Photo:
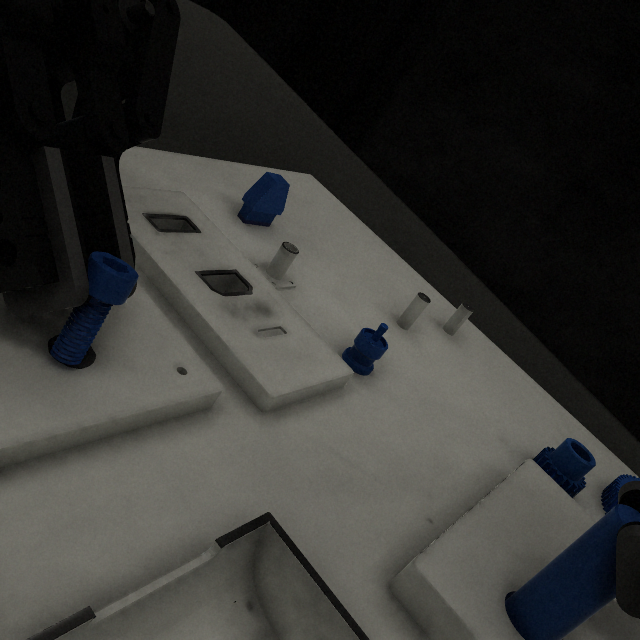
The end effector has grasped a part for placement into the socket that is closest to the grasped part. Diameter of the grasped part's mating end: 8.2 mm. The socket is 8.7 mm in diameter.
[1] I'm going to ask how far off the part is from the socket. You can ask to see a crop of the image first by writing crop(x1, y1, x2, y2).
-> crop(0, 220, 160, 380)
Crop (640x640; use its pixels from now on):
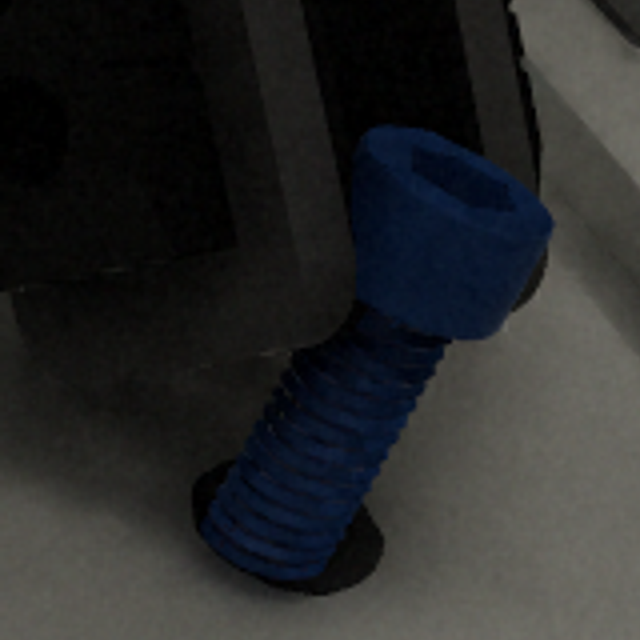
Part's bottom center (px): (262, 546)
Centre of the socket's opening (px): (288, 524)
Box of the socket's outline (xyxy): [221, 478, 354, 570]
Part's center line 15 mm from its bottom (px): (367, 357)
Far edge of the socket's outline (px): (306, 486)
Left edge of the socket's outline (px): (222, 497)
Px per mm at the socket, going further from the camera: 9.6
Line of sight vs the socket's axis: 51°
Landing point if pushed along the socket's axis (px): (256, 559)
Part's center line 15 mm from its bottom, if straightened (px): (344, 374)

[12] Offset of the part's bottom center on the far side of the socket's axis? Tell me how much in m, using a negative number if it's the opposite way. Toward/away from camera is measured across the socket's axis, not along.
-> -0.005

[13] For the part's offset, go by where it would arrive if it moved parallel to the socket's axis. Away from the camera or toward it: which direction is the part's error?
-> Toward the camera.

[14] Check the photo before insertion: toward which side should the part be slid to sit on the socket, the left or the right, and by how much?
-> The right, 1 mm

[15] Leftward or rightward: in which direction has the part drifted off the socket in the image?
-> Leftward

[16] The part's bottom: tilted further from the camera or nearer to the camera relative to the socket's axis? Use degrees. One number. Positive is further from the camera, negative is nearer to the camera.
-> -13

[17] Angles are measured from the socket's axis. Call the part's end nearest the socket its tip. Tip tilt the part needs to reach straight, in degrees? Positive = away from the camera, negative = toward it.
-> +13°

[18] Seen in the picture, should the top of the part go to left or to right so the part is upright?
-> left

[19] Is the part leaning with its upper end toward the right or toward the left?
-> Its upper end is leaning toward the right.
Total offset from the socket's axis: 0.005 m
